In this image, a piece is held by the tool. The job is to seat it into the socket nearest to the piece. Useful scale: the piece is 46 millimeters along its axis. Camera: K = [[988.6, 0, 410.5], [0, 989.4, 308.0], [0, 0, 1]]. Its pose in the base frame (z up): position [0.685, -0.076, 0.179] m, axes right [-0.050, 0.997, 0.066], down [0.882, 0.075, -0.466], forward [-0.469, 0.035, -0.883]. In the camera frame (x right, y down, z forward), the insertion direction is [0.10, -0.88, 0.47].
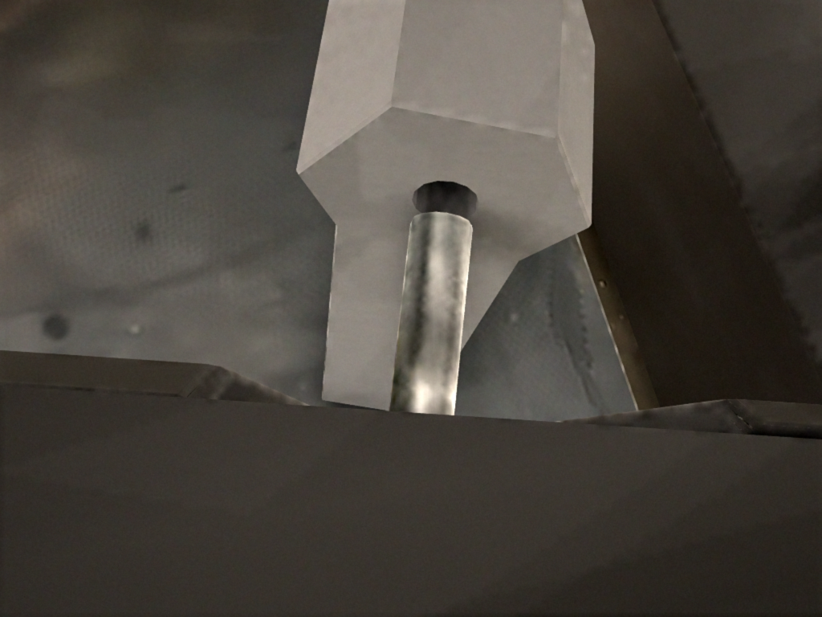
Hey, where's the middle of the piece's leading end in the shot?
x=441, y=221
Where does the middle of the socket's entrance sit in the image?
x=445, y=201
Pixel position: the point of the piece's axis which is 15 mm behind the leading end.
x=429, y=335
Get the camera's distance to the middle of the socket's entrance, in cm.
12.7 cm
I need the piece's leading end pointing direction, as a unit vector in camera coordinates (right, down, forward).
[0.11, -0.96, 0.25]
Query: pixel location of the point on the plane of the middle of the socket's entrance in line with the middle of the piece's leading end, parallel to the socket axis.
x=443, y=204
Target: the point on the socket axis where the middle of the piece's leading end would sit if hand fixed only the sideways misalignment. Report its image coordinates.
x=443, y=217
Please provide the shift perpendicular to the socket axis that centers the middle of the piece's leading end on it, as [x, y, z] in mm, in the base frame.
[0.0, 0.2, 0.8]
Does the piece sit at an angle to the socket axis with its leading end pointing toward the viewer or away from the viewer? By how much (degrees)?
14° toward
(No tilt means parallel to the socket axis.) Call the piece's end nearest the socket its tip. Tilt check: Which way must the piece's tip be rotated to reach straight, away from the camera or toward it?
The tip must be rotated 14° away from the camera.
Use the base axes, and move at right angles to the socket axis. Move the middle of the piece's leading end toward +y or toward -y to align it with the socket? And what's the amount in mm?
0.2 mm +y
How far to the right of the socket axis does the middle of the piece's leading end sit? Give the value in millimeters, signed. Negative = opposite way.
-0.2
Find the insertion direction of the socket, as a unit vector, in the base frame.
[-1.00, 0.05, 0.00]
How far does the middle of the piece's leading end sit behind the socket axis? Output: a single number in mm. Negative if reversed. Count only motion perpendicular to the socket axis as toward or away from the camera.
0.8
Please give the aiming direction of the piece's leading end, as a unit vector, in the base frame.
[-0.97, 0.04, 0.24]
